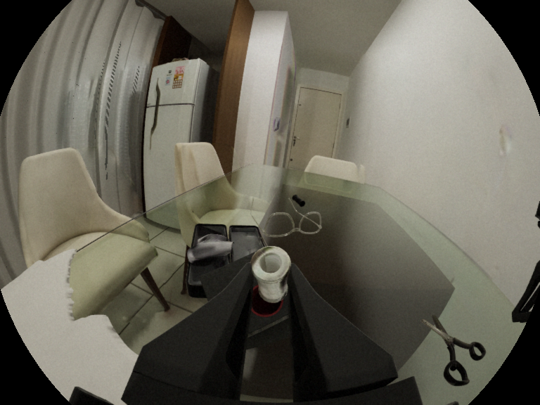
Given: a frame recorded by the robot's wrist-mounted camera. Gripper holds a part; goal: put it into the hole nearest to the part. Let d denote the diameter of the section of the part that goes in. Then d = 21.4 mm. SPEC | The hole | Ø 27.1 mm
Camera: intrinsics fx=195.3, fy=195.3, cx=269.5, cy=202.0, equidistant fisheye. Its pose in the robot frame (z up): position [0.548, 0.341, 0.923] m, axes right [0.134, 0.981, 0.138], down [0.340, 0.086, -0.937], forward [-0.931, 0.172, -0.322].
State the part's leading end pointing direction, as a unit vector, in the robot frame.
[-0.46, 0.24, -0.85]
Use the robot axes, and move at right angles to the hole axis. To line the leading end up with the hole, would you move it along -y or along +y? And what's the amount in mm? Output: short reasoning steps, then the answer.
Move right ≈ -7.7 mm, along [0.16, 0.97, 0.18]
Move toward the bottom of the picture ≈ 2.8 mm, along [0.86, -0.05, -0.50]
y: -7.7 × 0.97 + 2.8 × -0.05 = -7.6 mm
Answer: 7.6 mm -y
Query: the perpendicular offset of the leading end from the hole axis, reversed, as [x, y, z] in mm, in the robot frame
[1.2, -7.6, -2.8]
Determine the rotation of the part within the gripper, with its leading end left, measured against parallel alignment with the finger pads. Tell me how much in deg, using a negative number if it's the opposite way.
-3
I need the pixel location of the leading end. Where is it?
x=273, y=289
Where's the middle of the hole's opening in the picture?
x=265, y=299
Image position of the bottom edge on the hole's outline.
x=265, y=315
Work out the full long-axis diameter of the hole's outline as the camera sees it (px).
32
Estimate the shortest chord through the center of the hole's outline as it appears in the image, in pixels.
30
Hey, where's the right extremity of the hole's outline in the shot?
x=281, y=299
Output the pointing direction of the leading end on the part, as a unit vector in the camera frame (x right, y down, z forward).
[0.05, 0.66, 0.75]
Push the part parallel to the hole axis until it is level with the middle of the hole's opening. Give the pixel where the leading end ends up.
x=274, y=296
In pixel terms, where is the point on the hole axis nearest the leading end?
x=262, y=293
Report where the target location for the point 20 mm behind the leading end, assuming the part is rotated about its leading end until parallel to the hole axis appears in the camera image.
x=272, y=281
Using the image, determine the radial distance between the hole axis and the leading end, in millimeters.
8.2
